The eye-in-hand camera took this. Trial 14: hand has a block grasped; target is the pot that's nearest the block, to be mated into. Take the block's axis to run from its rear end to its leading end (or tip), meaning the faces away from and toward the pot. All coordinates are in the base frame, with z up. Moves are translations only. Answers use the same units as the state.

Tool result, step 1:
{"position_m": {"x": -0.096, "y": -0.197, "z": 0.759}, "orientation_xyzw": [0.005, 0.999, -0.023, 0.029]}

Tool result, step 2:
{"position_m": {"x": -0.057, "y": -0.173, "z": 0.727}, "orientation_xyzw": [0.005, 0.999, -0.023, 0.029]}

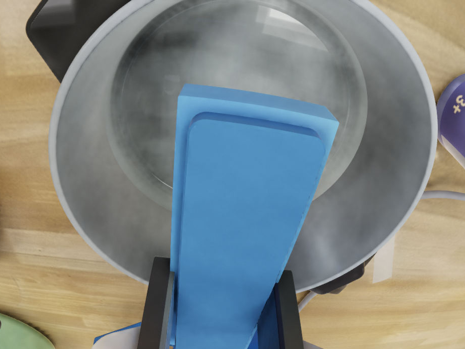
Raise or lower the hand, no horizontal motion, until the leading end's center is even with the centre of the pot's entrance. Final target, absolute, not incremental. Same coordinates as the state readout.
{"x": -0.057, "y": -0.173, "z": 0.717}
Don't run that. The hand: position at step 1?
{"x": -0.096, "y": -0.197, "z": 0.759}
